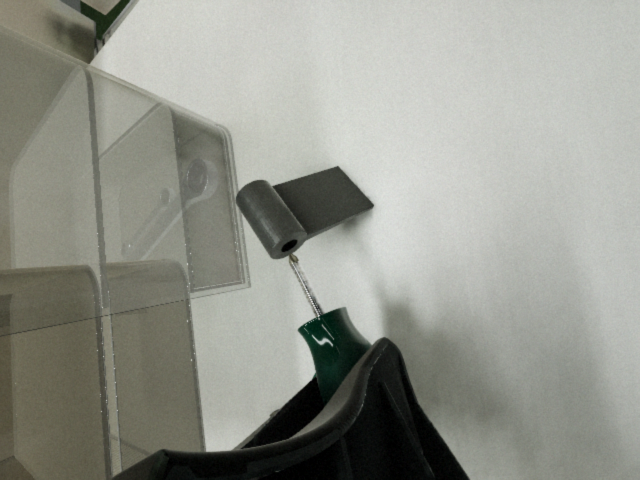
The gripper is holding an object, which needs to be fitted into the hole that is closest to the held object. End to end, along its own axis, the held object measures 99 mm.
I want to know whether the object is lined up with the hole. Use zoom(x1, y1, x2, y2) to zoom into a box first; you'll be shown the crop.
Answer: zoom(250, 210, 350, 310)
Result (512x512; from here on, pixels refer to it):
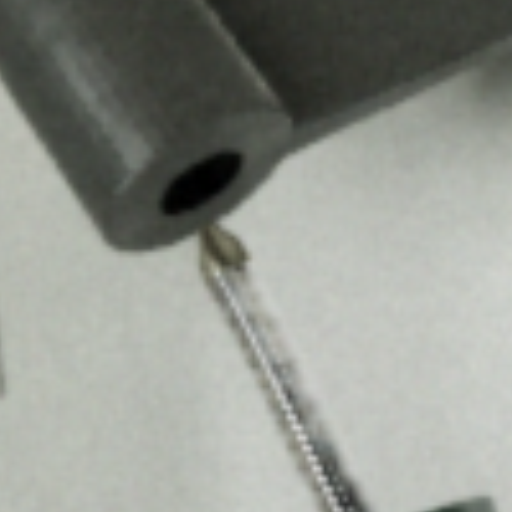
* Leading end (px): x=206, y=227
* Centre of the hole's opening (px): x=201, y=183
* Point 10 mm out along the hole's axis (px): x=249, y=252
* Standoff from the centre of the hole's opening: 2.2 mm
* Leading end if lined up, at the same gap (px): x=211, y=198
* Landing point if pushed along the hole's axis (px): x=196, y=212
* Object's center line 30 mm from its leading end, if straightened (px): x=352, y=441
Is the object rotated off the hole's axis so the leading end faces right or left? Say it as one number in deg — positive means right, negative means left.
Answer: 8
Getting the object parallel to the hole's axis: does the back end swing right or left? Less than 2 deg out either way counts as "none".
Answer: Right
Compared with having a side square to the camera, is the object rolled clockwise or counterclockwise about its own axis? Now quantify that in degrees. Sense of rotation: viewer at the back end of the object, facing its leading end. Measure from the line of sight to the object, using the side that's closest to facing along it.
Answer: Unclear from this view: somewhere between 49 deg clockwise and 4 deg clockwise. A closer look or another angle would help.
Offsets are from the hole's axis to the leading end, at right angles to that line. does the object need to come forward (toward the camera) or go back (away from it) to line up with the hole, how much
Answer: forward, 6.0 mm
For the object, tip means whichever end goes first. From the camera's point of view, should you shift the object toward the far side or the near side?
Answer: The near side
